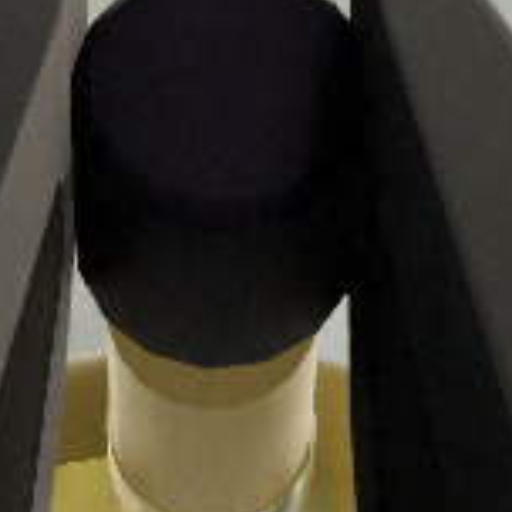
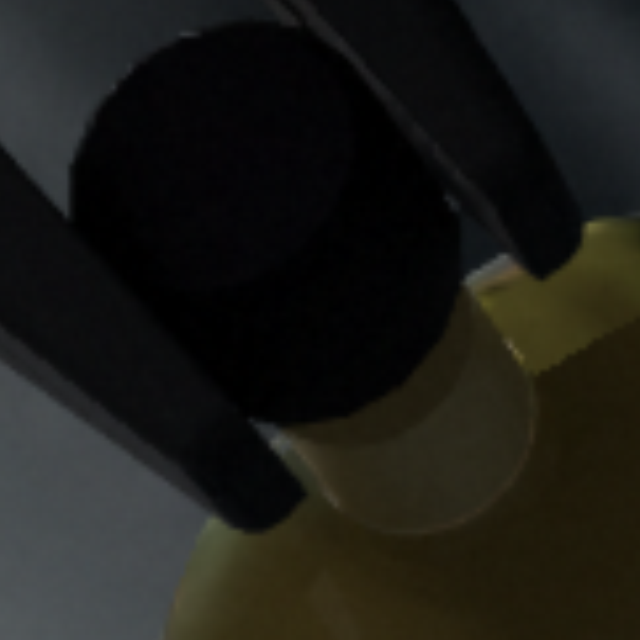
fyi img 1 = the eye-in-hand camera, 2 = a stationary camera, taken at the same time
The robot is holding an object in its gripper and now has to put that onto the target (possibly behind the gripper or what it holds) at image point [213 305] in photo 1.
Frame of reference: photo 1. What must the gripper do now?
Tilt the object's upper end 3° farther from the camera, pivoting on its bottom. Then slide it straight on.

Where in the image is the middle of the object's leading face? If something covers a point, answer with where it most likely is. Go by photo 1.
(217,231)

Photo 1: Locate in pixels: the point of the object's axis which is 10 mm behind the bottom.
(222,121)

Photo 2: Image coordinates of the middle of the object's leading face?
(314,283)

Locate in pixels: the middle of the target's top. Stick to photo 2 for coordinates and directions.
(358,336)

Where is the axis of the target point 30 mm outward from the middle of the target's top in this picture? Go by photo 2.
(167,80)

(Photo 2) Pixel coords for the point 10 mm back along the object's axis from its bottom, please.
(244,194)

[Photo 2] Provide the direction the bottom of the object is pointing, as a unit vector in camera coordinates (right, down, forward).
[0.35, 0.38, 0.86]

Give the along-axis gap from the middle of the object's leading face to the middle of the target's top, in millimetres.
7 mm

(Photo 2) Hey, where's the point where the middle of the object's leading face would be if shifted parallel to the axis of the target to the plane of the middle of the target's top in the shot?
(354,337)

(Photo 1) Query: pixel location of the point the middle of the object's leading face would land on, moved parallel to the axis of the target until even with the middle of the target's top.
(215,306)
